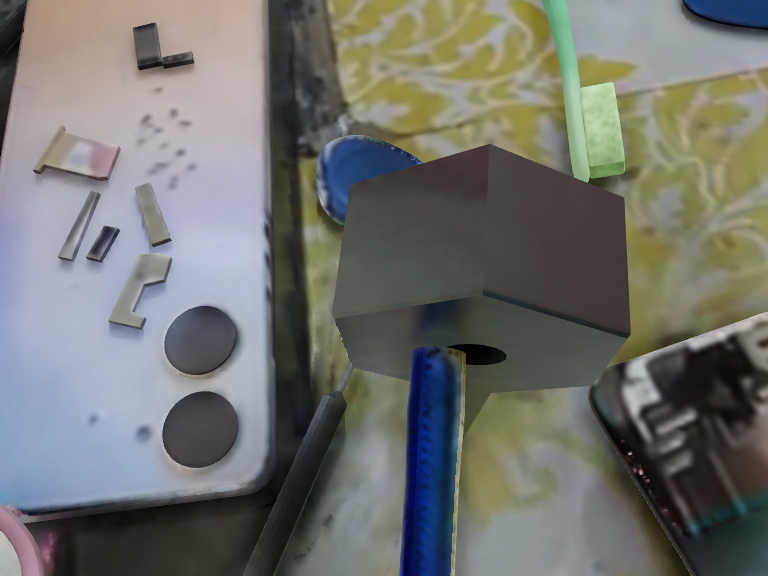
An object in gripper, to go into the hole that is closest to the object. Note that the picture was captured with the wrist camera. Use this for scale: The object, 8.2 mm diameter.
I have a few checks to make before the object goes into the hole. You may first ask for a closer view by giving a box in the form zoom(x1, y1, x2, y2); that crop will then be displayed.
zoom(290, 256, 610, 576)
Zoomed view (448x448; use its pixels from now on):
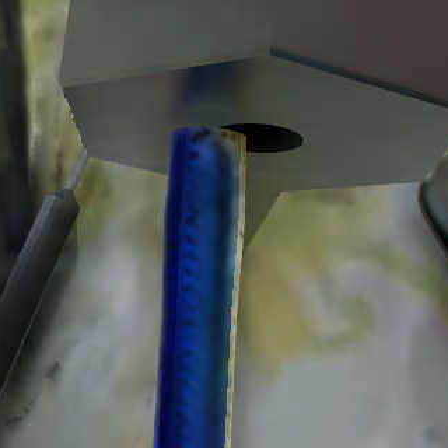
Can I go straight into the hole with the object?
No. Tilt the object's rear end 4.6° towards the camera, pivoting on its leading end. Move the object 0.52 cm right and 0.36 cm away from the camera. Then guide it straight in.
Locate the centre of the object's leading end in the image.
(208, 136)
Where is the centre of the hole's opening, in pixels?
(256, 138)
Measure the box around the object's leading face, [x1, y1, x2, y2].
[171, 126, 246, 145]
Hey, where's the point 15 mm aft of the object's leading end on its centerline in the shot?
(200, 281)
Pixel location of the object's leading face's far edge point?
(208, 145)
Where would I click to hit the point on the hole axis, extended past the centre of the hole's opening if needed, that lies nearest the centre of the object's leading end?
(256, 150)
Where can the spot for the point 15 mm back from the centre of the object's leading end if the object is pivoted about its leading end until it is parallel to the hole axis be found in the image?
(198, 279)
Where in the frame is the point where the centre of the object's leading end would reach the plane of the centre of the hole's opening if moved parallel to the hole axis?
(209, 124)
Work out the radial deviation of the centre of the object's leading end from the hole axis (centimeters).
0.63
